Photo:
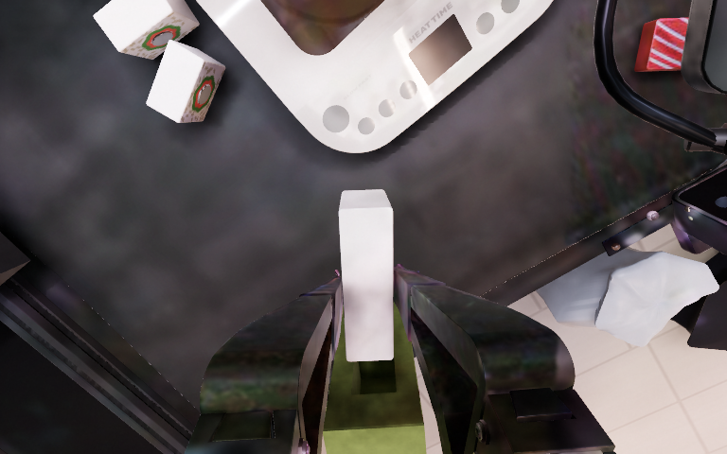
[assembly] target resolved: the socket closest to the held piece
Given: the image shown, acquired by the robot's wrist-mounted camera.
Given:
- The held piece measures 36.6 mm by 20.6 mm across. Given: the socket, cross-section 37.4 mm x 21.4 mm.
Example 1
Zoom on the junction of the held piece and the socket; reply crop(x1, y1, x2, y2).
crop(170, 74, 550, 454)
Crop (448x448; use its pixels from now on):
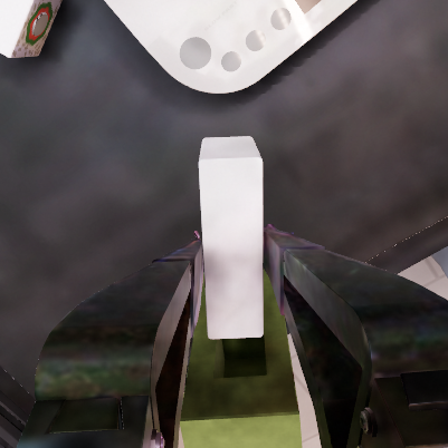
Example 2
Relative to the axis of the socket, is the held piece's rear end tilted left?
no
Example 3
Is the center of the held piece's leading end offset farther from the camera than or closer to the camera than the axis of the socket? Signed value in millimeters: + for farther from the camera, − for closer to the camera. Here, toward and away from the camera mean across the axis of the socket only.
-5.5
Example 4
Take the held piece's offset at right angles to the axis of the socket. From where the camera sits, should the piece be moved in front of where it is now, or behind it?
behind
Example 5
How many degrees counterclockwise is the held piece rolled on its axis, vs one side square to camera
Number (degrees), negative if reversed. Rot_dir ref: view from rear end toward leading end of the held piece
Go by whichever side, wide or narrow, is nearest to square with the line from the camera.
1
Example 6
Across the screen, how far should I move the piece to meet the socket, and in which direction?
0.8 mm to the right
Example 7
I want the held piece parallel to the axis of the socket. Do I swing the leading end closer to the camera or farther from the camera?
farther
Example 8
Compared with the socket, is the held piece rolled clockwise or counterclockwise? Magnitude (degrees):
counterclockwise, 4 degrees
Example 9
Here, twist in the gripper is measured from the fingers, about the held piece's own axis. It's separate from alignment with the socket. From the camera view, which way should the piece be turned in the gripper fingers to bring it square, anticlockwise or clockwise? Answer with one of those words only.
anticlockwise
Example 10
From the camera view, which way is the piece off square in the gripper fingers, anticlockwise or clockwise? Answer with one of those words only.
clockwise
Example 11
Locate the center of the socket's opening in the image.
(240, 343)
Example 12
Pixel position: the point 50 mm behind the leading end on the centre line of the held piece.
(230, 194)
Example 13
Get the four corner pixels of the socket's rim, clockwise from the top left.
(218, 317), (262, 314), (266, 375), (213, 378)
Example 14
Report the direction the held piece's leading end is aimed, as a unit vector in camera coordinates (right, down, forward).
[0.03, 0.96, 0.29]
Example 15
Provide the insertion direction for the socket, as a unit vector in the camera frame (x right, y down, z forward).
[0.12, 0.94, 0.32]
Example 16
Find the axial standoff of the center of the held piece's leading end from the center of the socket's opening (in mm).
22.3 mm
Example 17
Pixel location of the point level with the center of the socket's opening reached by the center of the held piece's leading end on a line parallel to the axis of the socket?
(239, 352)
